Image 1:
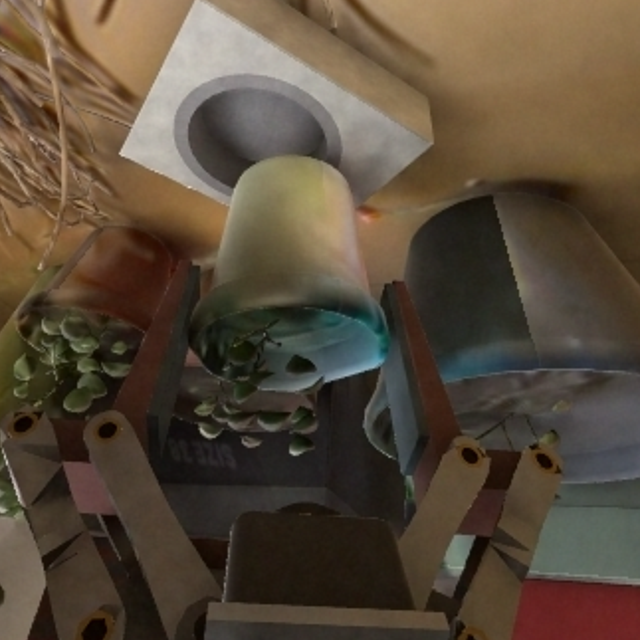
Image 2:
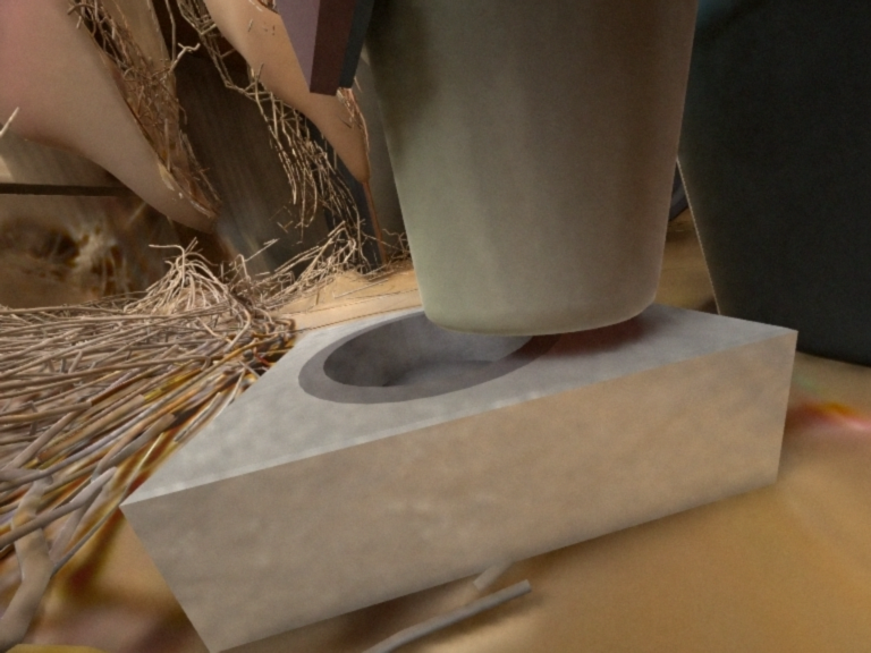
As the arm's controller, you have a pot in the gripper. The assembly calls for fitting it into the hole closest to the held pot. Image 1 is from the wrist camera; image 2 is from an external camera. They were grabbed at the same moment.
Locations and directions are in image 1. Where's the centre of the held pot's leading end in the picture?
x=292, y=194
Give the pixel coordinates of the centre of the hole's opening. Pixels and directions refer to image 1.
x=257, y=147
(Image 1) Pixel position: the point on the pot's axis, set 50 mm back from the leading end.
x=289, y=295
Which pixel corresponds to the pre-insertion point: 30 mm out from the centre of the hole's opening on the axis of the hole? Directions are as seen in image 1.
x=244, y=201
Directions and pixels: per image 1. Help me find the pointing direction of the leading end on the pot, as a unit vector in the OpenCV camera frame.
[0.00, -0.74, 0.67]
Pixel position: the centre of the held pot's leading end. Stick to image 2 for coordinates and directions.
x=527, y=309
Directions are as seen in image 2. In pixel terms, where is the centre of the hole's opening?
x=429, y=335
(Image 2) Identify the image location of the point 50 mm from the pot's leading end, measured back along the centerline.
x=513, y=73
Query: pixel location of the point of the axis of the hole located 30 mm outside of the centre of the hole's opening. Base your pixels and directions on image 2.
x=404, y=223
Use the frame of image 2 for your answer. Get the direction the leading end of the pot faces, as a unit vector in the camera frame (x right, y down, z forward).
[0.13, 0.97, 0.22]
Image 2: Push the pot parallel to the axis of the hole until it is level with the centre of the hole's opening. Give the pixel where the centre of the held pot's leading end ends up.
x=528, y=324
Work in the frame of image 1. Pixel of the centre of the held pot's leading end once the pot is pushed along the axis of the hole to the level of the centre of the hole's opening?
x=293, y=187
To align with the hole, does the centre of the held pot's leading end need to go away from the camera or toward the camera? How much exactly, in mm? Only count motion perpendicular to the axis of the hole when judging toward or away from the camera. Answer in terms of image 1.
toward, 19.4 mm
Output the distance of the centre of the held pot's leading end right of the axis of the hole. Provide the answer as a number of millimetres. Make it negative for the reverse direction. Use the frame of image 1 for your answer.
18.1
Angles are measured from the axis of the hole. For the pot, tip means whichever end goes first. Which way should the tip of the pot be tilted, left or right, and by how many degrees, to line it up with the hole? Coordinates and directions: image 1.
Right, 4.9 degrees
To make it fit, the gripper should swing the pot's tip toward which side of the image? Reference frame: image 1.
Right
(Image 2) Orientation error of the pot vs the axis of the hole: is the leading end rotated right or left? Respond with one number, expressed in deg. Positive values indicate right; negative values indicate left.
-3.8
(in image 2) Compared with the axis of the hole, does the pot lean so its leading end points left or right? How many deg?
left, 3.8°
